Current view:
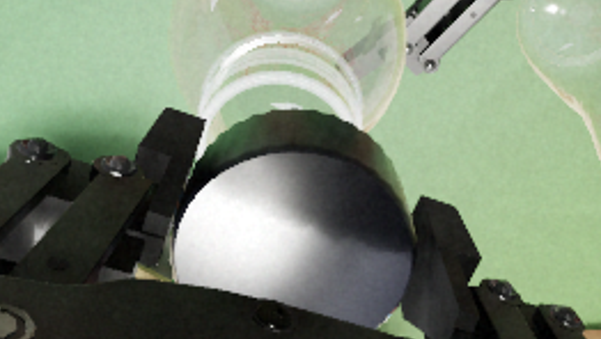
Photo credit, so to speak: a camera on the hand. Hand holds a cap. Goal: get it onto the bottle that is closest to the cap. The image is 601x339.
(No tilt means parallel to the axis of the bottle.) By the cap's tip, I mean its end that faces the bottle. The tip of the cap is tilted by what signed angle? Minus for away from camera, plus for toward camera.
-5°
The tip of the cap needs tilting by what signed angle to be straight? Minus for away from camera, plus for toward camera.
+5°
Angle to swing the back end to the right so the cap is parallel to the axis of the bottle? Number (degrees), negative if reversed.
-1
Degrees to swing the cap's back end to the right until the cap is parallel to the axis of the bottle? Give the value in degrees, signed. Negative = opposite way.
-1
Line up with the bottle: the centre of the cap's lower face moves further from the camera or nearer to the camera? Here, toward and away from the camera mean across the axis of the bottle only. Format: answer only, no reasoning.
Nearer
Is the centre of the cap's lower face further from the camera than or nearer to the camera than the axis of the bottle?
Further
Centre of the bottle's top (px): [278, 152]
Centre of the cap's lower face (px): [295, 212]
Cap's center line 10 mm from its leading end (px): [295, 238]
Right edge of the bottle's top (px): [361, 158]
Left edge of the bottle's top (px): [193, 145]
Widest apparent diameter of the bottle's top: 168 px
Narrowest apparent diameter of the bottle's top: 146 px
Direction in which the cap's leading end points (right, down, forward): [-0.06, -0.42, 0.91]
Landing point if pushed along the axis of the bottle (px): [297, 169]
